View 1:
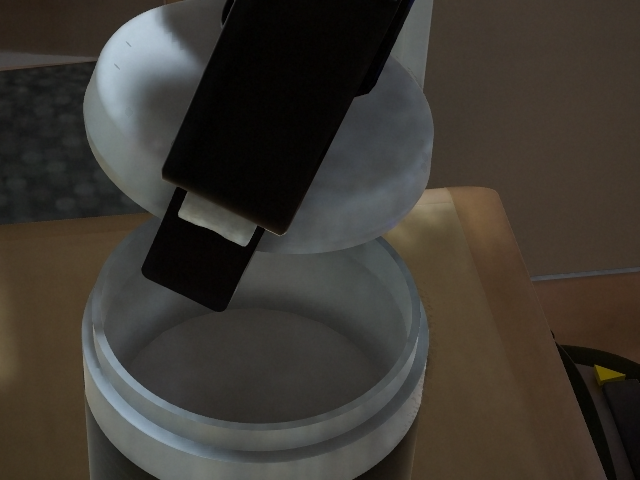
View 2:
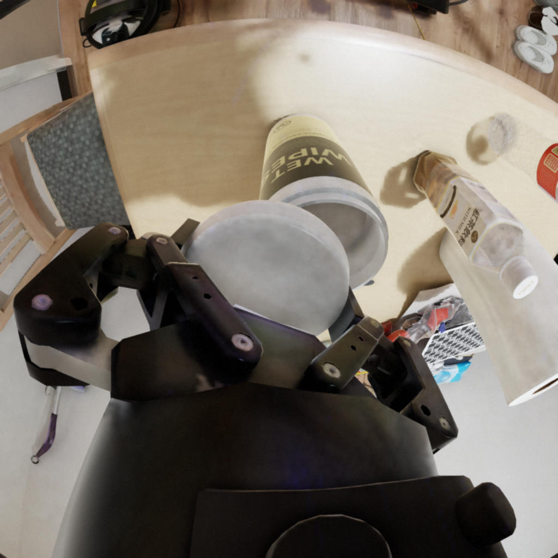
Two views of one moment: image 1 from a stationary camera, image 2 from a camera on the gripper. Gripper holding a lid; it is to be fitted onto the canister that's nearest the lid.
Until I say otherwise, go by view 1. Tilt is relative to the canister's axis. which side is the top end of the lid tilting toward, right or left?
right

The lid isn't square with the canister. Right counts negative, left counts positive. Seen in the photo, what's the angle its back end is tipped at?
-9.7°

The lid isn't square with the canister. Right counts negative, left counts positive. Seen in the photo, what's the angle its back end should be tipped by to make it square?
9.7°

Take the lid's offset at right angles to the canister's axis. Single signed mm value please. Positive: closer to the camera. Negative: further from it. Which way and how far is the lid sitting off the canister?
-34.3

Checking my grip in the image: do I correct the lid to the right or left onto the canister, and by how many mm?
Right, 1.0 mm

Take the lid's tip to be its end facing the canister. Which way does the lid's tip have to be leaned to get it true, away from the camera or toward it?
Away

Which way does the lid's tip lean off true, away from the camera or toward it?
Toward
